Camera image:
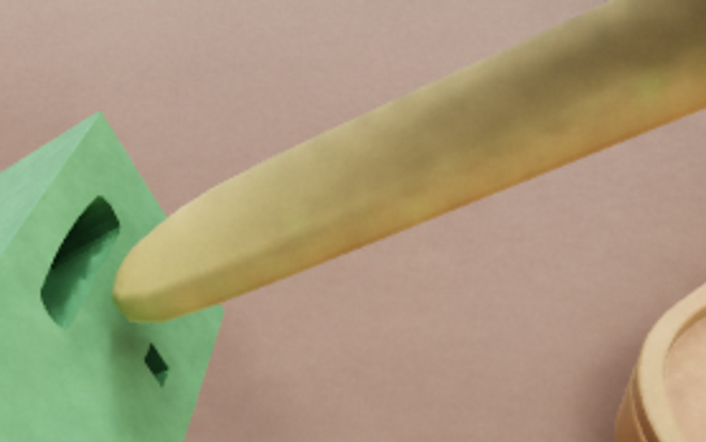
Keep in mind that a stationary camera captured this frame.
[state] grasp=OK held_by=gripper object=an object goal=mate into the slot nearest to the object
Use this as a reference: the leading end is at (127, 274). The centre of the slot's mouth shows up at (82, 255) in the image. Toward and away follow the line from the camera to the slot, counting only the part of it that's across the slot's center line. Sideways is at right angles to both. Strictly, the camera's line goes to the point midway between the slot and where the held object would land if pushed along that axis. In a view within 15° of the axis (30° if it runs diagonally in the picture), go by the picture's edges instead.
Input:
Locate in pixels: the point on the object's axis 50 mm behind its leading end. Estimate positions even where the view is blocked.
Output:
(606, 64)
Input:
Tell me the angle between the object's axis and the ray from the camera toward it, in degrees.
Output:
54 degrees
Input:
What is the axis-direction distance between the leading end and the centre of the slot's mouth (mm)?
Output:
3 mm
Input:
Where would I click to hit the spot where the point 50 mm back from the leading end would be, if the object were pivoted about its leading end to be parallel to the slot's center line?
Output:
(607, 32)
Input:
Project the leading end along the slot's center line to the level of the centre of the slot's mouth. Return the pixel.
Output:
(109, 283)
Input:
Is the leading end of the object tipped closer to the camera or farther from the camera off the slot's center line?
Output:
farther
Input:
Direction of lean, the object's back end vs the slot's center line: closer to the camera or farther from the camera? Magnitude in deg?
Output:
closer, 11 degrees
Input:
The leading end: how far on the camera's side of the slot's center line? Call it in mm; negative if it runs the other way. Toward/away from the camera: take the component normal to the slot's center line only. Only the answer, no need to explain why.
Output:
-3
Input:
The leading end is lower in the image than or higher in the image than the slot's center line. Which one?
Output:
lower
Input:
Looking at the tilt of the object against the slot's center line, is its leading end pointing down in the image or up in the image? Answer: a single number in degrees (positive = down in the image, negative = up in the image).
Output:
-2
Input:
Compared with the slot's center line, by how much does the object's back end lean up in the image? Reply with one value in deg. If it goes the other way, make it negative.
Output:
-2
